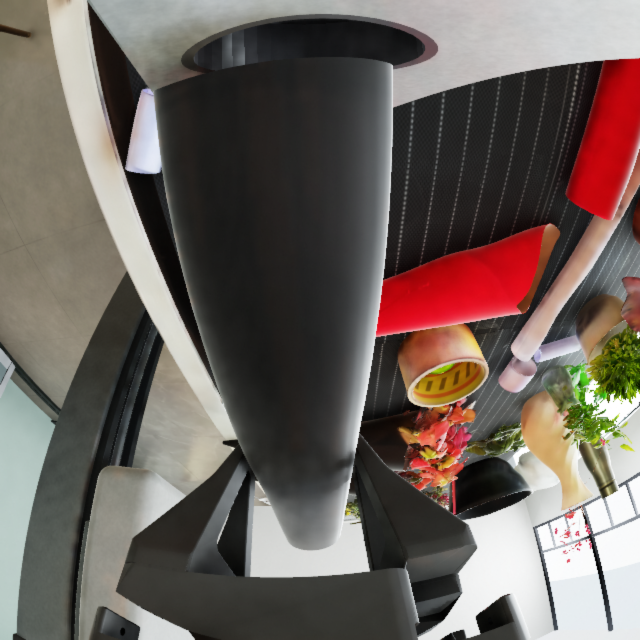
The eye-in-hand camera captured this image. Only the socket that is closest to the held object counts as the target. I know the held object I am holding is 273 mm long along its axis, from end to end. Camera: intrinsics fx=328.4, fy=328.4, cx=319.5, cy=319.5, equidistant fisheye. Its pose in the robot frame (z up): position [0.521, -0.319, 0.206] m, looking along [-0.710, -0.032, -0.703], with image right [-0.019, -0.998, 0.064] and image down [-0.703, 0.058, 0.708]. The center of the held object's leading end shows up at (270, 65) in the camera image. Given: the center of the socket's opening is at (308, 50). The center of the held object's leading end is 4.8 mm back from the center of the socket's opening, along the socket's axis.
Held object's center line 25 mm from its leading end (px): (277, 187)
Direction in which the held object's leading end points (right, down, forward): [-0.01, -0.78, -0.63]
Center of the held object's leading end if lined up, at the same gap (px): (309, 71)
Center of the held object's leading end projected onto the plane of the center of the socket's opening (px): (269, 44)

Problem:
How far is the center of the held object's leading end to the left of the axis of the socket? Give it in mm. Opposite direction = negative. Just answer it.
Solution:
+7.3

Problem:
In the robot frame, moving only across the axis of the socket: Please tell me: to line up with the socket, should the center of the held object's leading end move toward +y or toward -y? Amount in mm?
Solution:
7.2 mm -y

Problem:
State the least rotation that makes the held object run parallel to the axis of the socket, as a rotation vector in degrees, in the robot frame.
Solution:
[0, 14, 1]

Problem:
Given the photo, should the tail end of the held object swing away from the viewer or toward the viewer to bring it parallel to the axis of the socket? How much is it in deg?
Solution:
14° toward

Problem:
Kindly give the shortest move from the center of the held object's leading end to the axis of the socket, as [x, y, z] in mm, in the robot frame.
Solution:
[-1.7, -7.2, -4.5]

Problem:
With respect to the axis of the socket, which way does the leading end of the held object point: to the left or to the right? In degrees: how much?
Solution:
0°

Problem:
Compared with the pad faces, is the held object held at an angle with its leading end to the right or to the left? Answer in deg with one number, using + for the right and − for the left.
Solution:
+1

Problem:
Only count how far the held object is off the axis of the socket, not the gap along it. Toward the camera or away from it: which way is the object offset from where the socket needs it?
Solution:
Toward

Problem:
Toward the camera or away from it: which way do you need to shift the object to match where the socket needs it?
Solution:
Away
